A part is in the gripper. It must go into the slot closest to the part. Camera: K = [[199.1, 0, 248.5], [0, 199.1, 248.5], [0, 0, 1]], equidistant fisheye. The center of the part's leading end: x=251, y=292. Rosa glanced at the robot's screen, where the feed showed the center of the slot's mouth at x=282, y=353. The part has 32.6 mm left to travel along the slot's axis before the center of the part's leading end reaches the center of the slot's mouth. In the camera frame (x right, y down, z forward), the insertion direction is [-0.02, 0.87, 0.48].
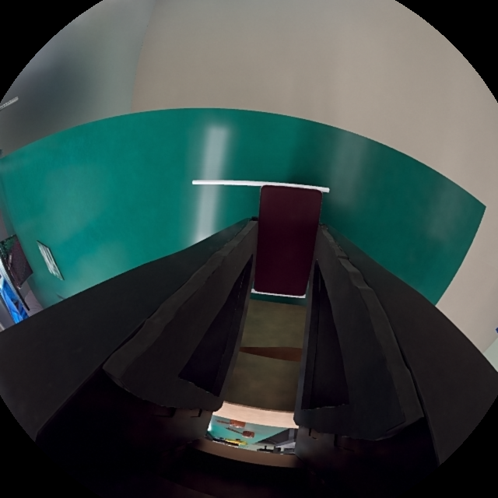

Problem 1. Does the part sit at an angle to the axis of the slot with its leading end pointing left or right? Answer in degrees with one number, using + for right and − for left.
-0.3
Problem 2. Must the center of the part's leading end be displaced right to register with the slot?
yes
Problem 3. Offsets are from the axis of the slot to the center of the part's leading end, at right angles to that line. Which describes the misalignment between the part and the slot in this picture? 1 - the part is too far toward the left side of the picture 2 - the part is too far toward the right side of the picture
1
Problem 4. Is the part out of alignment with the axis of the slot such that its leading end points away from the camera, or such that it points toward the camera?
toward
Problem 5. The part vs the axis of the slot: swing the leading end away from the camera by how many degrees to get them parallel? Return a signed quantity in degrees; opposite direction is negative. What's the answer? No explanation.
+12.4
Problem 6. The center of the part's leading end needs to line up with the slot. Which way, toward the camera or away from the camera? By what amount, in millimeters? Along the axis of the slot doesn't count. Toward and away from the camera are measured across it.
toward, 6.6 mm
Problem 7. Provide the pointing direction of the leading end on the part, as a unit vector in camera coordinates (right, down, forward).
[-0.06, 0.96, 0.29]
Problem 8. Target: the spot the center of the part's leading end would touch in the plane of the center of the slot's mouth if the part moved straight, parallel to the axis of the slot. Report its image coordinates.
x=249, y=338
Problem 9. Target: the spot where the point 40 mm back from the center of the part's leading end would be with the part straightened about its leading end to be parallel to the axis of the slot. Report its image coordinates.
x=254, y=195
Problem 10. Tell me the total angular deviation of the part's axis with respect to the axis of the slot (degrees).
12.4 deg
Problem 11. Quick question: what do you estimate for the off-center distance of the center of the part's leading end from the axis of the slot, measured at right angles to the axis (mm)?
19.3 mm
